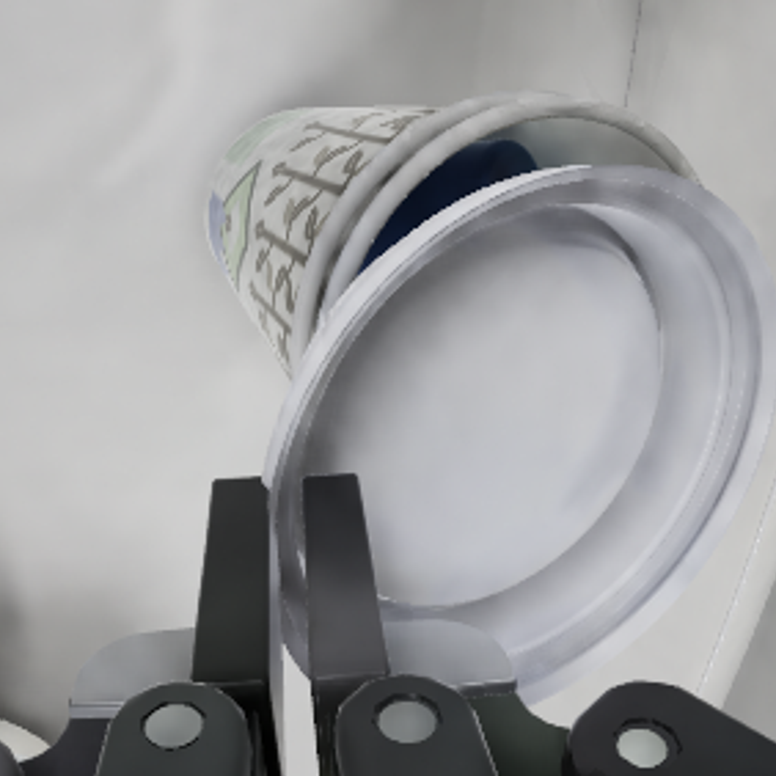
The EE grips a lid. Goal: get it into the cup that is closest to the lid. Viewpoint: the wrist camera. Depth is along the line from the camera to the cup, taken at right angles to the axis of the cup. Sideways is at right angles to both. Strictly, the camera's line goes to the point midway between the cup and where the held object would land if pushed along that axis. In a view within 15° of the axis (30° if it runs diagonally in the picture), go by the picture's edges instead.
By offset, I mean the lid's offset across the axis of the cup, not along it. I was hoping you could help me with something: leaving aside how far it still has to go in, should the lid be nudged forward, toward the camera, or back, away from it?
back
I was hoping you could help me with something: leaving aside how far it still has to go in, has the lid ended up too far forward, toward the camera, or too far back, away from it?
forward
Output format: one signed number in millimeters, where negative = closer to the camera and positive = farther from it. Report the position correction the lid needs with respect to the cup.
12.5
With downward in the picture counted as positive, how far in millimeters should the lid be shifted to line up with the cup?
-15.7 mm
